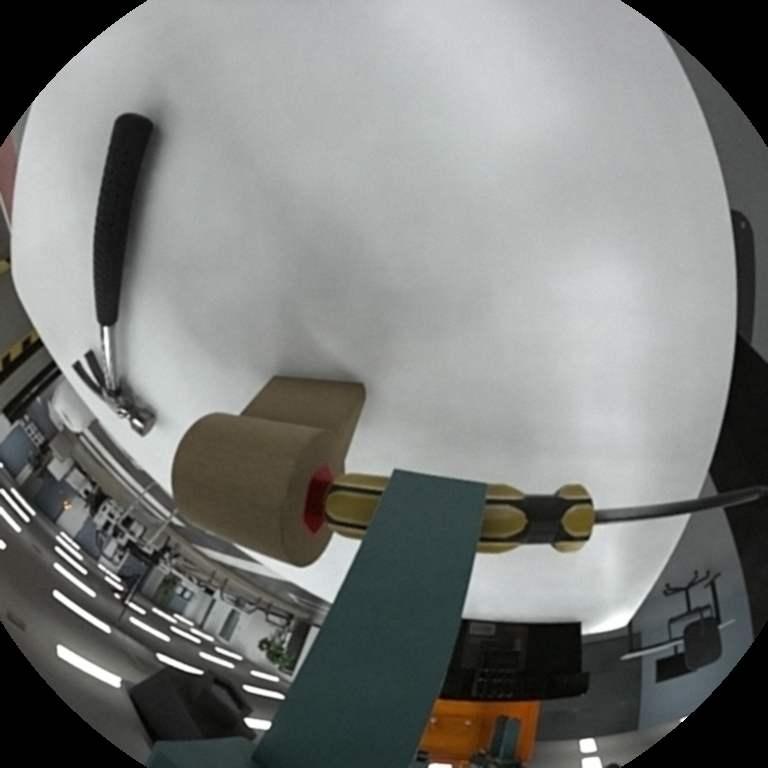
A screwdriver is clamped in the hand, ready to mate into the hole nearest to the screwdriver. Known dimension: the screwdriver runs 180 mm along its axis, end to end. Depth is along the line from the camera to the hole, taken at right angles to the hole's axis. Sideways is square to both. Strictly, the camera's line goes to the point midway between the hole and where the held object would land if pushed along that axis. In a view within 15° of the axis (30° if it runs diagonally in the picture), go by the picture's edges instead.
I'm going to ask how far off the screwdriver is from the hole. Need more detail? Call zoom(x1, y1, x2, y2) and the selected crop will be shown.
zoom(210, 310, 640, 740)
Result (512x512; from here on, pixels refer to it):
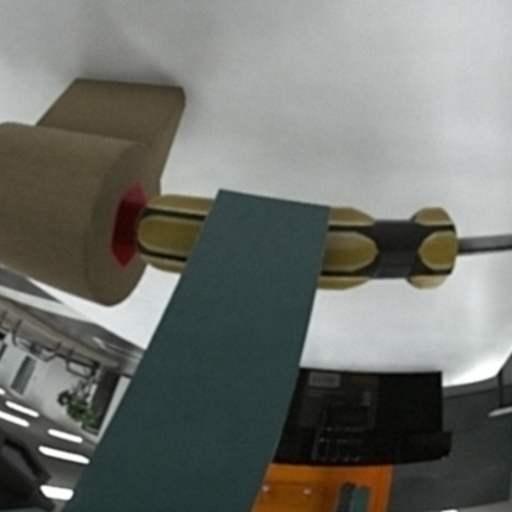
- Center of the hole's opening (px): (131, 226)
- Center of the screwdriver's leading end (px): (139, 228)
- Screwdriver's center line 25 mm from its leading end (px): (232, 241)
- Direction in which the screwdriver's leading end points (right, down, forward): [-0.97, -0.03, 0.25]
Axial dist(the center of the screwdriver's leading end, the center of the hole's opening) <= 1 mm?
No
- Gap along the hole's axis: 6 mm
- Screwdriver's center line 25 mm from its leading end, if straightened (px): (232, 245)
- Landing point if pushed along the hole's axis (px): (120, 223)
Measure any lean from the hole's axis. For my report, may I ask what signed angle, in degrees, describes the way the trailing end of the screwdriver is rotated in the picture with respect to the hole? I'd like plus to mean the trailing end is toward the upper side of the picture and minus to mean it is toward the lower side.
+2°
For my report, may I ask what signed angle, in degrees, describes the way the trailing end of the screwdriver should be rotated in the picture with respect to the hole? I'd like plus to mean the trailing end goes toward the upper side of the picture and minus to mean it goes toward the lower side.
-2°
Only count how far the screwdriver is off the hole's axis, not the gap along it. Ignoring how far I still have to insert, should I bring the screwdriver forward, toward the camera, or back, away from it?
I should bring it back.
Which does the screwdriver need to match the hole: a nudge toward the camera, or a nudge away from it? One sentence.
It needs a nudge away from the camera.
